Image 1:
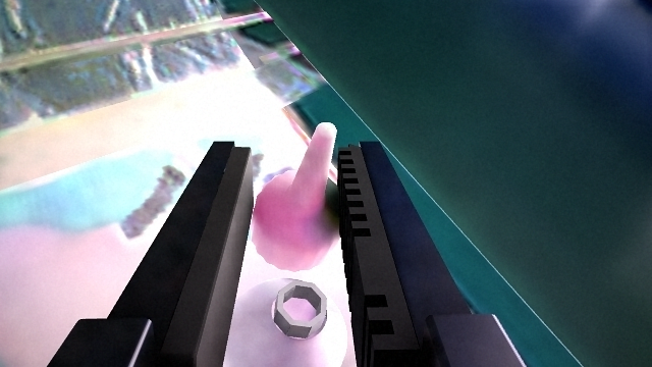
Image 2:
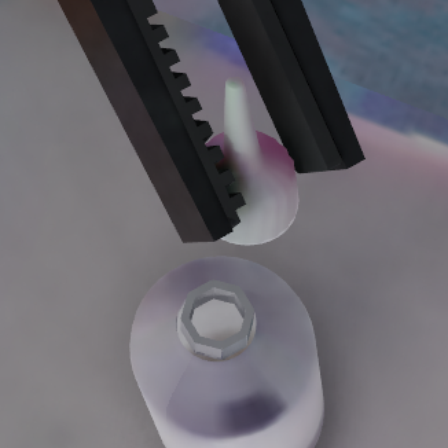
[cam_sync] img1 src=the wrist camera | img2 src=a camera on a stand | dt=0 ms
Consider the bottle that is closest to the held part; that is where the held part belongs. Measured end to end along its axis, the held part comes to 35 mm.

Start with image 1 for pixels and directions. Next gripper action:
Swing the held part's back end 12 degrees farther from the camera, pivoting on its lower end. Shift the held part 6.4 mm right and 5.8 mm farther from the camera. Then slide it straight on.
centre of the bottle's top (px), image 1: (302, 303)
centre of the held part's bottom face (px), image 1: (293, 232)
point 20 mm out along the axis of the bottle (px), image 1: (318, 259)
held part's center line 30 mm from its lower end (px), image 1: (317, 147)
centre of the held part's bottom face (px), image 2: (247, 204)
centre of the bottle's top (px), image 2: (217, 314)
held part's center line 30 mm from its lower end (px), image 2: (239, 99)
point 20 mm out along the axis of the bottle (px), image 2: (219, 276)
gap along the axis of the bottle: 34.4 mm
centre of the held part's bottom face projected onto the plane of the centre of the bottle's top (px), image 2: (243, 273)
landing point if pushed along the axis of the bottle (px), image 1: (269, 315)
